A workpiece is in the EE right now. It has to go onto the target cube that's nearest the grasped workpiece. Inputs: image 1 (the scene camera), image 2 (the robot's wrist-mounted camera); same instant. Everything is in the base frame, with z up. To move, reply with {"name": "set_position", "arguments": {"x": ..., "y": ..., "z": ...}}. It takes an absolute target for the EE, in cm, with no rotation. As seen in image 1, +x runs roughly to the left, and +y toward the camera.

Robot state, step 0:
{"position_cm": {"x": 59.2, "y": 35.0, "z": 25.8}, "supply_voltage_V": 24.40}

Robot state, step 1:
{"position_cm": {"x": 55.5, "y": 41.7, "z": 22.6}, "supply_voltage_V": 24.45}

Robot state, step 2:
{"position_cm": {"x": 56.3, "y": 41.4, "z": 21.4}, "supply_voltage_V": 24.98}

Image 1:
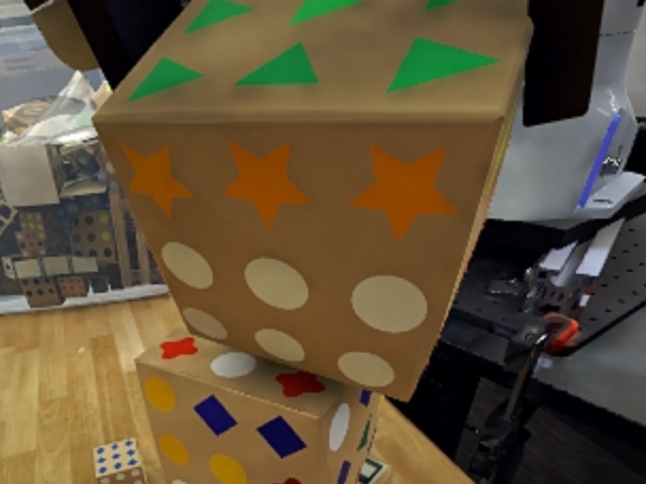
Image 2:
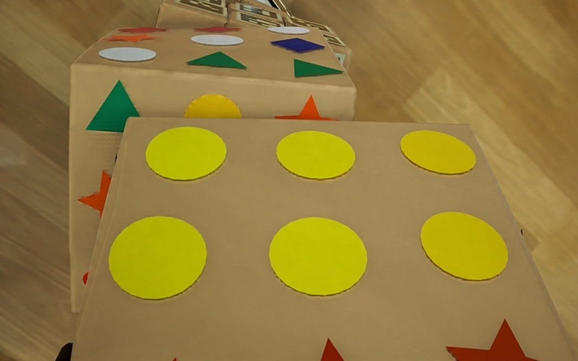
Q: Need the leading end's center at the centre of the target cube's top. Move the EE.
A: {"name": "set_position", "arguments": {"x": 57.9, "y": 41.0, "z": 19.8}}
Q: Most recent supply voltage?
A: 24.98 V
